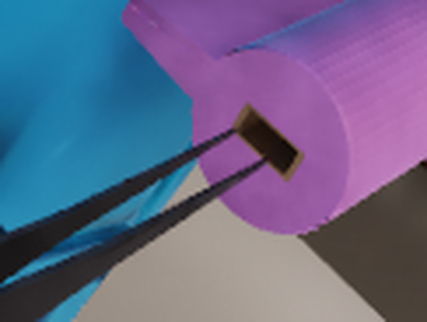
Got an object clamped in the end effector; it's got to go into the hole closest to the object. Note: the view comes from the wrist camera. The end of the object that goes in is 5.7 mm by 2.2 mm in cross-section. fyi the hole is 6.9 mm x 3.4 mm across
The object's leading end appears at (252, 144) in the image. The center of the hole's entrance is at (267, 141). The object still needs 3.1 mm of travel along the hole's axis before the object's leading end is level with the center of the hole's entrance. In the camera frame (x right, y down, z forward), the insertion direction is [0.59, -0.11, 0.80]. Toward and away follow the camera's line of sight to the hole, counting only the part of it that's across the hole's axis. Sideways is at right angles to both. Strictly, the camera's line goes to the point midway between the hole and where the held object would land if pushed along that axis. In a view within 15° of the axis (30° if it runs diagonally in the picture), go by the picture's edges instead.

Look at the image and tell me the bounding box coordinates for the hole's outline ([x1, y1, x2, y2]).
[236, 107, 299, 176]
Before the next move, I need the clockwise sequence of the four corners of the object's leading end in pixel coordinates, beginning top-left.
(234, 126), (273, 156), (270, 162), (231, 132)
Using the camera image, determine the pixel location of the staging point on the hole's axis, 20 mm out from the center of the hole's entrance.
(151, 204)
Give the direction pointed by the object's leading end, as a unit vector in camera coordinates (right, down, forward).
[0.62, -0.17, 0.76]
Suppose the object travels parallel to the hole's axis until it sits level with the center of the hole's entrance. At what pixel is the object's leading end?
(268, 135)
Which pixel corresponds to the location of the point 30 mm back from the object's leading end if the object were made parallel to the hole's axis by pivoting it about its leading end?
(63, 245)
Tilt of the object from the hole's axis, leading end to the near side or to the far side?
Near side
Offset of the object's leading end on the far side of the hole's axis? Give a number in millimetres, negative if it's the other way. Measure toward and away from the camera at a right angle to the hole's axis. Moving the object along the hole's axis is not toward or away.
-0.5
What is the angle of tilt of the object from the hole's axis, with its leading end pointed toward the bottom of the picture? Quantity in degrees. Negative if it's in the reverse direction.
-1
